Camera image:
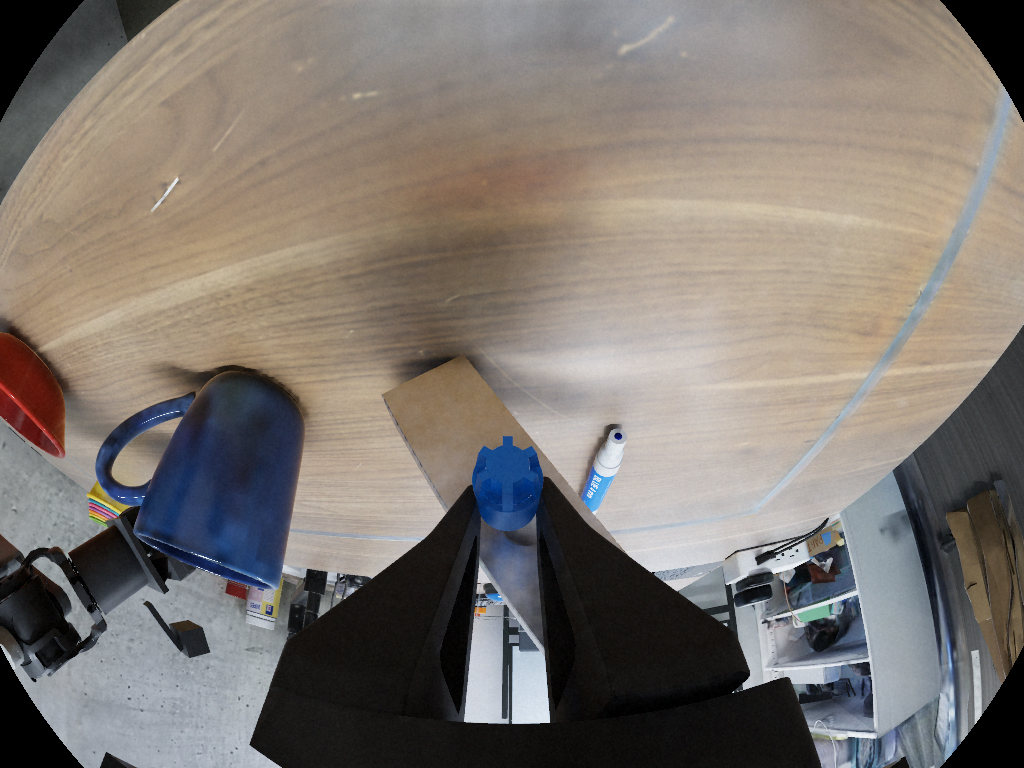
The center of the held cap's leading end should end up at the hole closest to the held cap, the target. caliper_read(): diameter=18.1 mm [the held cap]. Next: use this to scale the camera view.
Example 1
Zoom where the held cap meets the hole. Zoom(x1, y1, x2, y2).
zoom(410, 450, 560, 600)
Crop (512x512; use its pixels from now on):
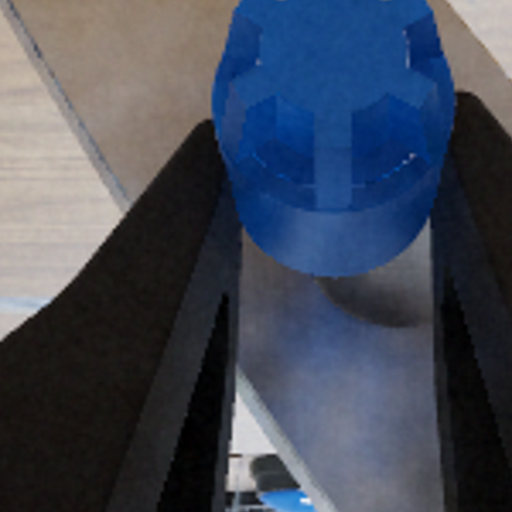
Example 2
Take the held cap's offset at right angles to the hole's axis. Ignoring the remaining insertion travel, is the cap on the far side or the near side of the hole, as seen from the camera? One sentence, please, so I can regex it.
It is on the near side.
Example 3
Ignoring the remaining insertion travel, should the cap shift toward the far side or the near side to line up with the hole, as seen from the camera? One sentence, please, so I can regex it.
It should shift toward the far side.
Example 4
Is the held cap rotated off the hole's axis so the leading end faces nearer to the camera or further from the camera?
Further
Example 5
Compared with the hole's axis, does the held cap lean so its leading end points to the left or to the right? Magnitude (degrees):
1° left
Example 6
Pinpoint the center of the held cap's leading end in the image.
[333, 180]
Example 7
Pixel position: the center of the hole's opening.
[399, 235]
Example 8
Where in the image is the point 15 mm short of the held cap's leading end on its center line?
[333, 118]
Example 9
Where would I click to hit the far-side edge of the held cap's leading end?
[337, 87]
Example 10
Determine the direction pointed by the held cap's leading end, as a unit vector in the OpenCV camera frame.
[-0.01, 0.59, 0.81]
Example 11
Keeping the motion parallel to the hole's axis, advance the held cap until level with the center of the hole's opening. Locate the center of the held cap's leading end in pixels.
[336, 252]
